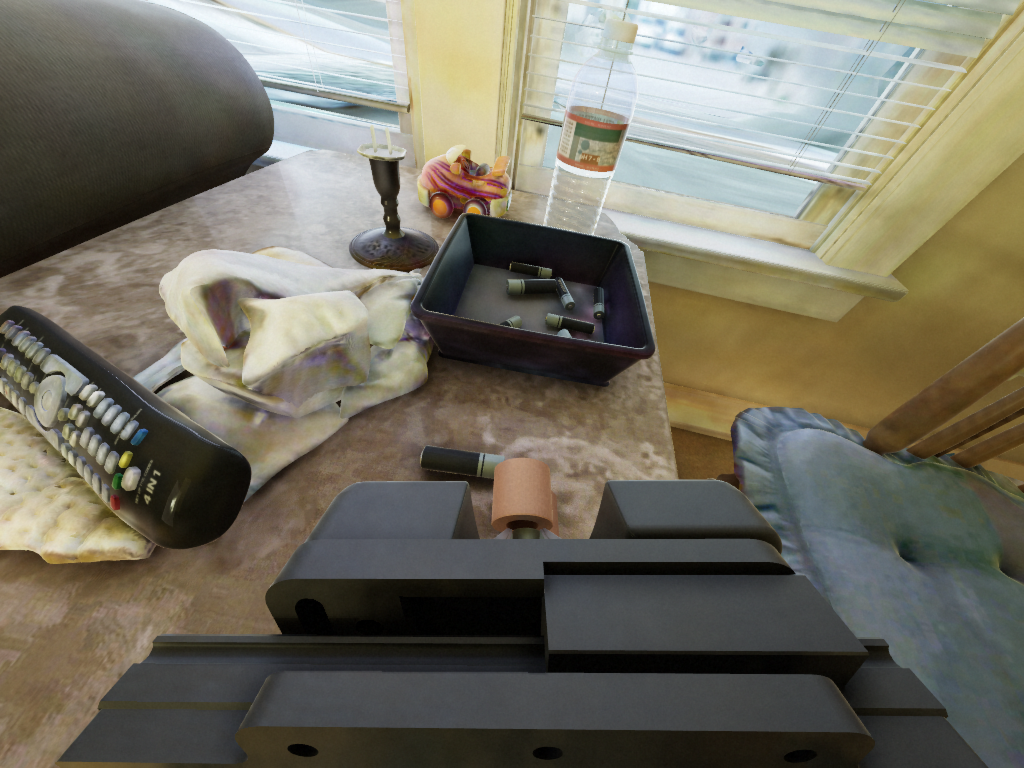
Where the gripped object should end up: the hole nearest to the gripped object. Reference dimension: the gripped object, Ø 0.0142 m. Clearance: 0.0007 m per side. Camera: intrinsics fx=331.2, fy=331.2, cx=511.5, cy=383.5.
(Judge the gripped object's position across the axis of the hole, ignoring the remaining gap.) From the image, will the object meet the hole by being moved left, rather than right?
Yes
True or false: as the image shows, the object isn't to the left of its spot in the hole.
True
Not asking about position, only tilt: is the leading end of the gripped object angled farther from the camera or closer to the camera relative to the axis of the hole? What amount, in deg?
Closer, 0.6 degrees
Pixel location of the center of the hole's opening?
(522, 525)
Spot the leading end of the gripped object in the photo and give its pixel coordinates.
(526, 529)
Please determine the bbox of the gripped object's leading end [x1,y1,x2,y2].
[511, 524, 540, 534]
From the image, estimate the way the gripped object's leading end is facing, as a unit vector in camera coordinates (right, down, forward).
[0.02, -0.76, 0.65]
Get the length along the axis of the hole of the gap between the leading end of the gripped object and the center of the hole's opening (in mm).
1.2 mm
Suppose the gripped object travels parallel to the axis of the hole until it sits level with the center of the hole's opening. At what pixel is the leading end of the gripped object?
(526, 527)
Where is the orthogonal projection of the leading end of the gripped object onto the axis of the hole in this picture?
(522, 528)
